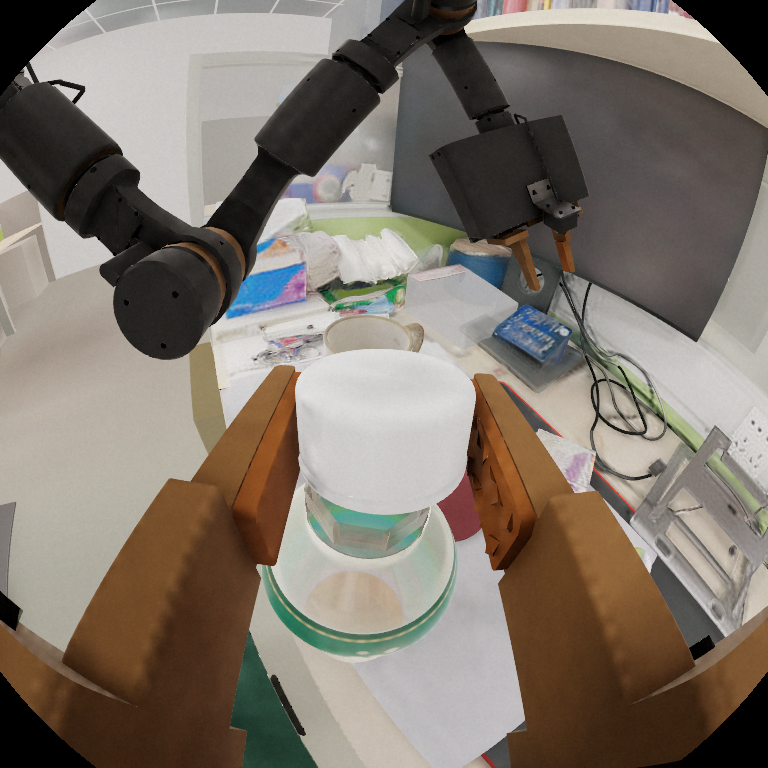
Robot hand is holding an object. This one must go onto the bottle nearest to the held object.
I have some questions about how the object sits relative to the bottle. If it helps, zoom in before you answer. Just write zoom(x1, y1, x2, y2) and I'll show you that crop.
zoom(240, 310, 490, 560)
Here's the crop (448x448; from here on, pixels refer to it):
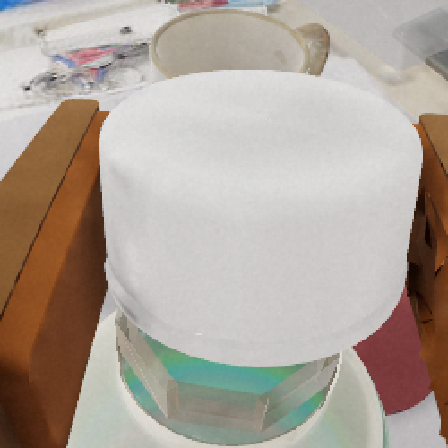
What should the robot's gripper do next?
Swing the object's back end 5° to the right and 15° toward the viewer, pivoting on its bottom. Shift the object 1.7 mm to the left and 2.4 mm toward the viewer. Then guide it straight on.
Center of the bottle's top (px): (232, 301)
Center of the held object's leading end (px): (255, 261)
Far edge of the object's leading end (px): (268, 187)
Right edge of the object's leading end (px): (402, 270)
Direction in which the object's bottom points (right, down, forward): [-0.04, 0.91, 0.42]
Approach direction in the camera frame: [-0.10, 0.76, 0.65]
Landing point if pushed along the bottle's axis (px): (251, 285)
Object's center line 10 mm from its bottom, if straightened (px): (266, 194)
